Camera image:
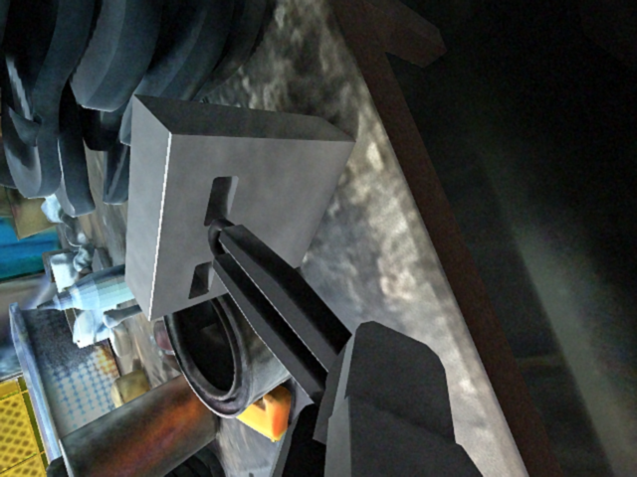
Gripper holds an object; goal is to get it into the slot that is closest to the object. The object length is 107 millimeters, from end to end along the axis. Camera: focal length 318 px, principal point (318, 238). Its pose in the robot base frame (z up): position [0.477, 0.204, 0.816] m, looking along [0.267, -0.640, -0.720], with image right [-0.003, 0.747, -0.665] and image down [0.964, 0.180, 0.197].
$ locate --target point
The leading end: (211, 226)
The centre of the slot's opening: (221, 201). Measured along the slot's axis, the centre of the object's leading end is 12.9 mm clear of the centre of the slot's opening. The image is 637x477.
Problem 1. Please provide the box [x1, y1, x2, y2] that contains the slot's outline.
[203, 175, 239, 226]

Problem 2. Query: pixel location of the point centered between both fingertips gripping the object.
(352, 388)

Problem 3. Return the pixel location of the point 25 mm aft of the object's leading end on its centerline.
(255, 278)

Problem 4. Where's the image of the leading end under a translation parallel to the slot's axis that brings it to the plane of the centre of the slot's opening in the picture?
(191, 204)

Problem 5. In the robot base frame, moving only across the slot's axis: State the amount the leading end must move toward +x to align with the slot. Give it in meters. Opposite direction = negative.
0.0005

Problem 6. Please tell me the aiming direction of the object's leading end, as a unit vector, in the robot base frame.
[-0.47, -0.88, 0.00]

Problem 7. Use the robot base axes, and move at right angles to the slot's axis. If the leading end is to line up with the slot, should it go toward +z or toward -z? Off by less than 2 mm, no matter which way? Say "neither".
-z

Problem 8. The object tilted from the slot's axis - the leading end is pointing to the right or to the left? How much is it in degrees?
0°

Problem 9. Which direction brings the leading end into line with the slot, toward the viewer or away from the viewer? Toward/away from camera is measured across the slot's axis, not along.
Away

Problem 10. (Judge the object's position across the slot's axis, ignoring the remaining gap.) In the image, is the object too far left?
Yes

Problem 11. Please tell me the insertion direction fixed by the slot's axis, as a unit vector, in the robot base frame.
[-0.47, -0.88, 0.00]
